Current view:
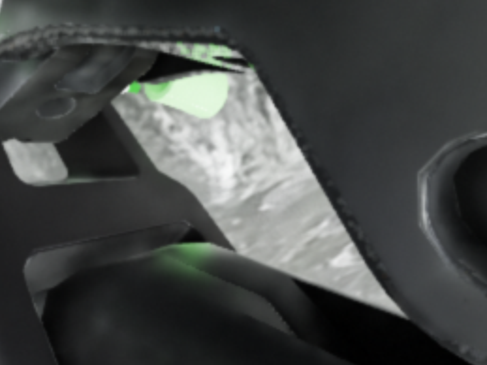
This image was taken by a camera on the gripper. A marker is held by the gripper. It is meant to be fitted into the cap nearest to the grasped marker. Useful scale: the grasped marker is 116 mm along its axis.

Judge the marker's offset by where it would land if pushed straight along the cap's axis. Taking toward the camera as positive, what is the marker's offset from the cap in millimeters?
2.4 mm
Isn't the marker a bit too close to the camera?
Yes
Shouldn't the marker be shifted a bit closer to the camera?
No
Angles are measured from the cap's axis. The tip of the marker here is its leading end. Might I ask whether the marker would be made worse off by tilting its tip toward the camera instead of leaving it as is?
No
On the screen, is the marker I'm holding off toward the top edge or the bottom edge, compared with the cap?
bottom
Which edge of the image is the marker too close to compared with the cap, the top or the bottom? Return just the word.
bottom
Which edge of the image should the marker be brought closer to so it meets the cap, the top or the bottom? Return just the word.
top
